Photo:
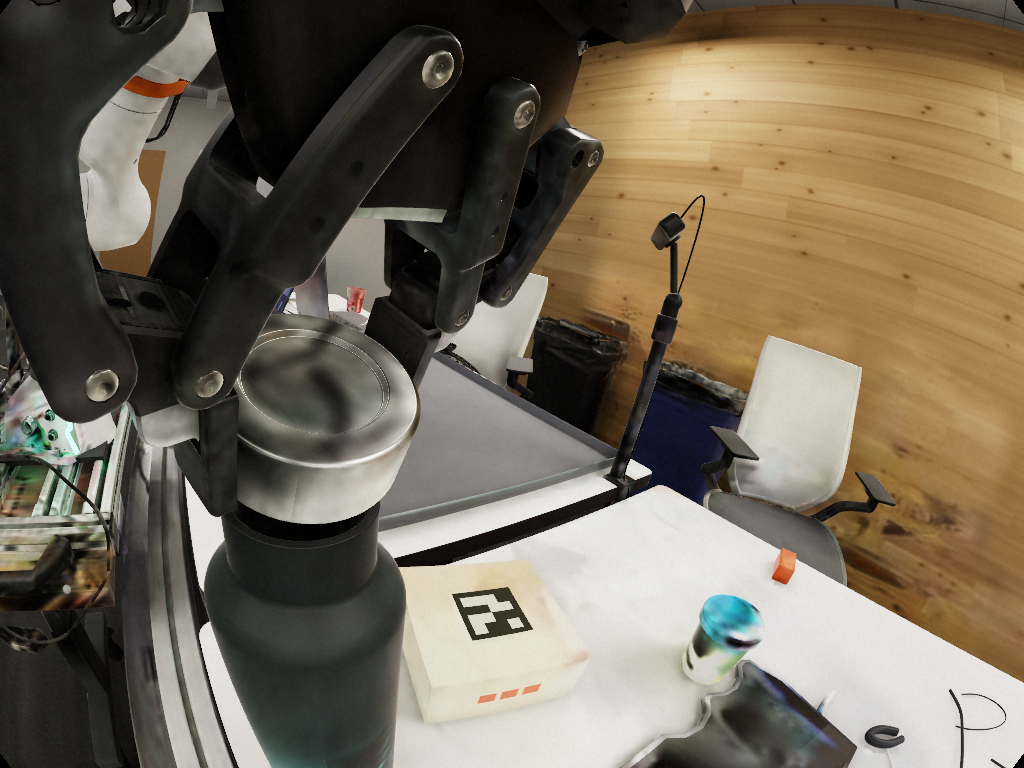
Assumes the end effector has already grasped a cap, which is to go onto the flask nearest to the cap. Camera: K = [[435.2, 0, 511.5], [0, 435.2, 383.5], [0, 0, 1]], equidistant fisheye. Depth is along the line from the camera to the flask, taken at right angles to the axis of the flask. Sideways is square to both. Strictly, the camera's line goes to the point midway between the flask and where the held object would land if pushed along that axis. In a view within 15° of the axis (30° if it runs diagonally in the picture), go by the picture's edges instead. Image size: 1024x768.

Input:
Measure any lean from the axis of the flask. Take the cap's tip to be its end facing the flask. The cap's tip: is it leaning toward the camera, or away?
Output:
away
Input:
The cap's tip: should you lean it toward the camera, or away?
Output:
toward
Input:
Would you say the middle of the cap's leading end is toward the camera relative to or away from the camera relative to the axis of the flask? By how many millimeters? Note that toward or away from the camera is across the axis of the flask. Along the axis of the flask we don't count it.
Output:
0.0 mm
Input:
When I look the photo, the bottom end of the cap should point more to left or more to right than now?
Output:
right
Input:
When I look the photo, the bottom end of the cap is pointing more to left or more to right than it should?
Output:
left
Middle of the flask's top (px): (299, 493)
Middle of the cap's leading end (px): (301, 436)
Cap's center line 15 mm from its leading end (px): (309, 395)
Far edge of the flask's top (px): (299, 453)
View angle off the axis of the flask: 56.3°
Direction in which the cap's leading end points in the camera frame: [-0.44, 0.76, 0.48]
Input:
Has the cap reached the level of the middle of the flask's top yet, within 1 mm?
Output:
No
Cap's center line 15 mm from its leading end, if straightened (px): (302, 384)
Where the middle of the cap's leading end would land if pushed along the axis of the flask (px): (301, 493)
